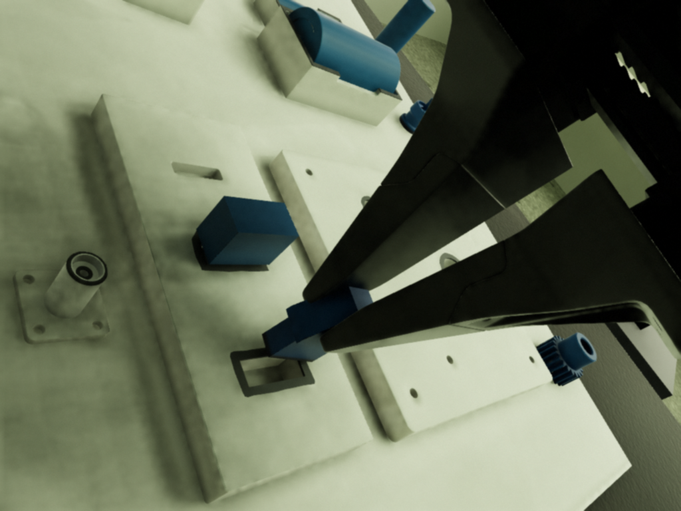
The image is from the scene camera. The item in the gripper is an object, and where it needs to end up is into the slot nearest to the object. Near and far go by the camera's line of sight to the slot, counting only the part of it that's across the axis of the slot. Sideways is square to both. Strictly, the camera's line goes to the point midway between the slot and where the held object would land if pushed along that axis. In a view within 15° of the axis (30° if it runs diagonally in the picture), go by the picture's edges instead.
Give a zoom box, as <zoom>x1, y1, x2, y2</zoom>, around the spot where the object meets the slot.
<zoom>170, 210, 400, 440</zoom>
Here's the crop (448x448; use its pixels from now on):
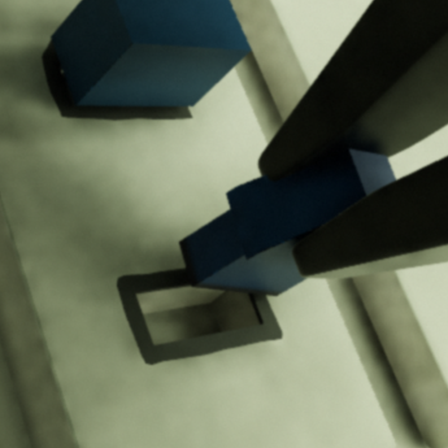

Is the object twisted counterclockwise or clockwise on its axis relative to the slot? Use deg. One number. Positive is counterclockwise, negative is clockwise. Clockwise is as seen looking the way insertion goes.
-6

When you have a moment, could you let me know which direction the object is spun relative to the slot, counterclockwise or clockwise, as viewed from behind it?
Clockwise

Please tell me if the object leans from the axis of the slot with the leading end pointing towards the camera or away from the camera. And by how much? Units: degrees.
11 deg towards

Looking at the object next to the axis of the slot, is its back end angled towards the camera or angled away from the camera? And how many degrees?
11 deg away

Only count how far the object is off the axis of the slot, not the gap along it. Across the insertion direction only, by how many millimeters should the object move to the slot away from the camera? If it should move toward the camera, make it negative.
-5.2 mm

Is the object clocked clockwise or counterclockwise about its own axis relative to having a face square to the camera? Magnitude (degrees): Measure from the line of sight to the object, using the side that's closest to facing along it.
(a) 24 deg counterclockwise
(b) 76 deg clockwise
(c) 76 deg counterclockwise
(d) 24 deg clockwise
d

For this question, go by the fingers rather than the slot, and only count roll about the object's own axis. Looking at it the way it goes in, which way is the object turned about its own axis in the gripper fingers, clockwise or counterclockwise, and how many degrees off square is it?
5° clockwise
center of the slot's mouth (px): (202, 308)
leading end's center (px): (229, 270)
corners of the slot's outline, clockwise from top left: (134, 291), (245, 275), (264, 324), (153, 346)
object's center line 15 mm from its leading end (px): (313, 218)
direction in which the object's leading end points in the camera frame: [-0.77, 0.51, 0.39]
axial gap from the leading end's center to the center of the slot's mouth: 3.2 mm
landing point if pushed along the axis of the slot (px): (216, 280)
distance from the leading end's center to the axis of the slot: 5.5 mm
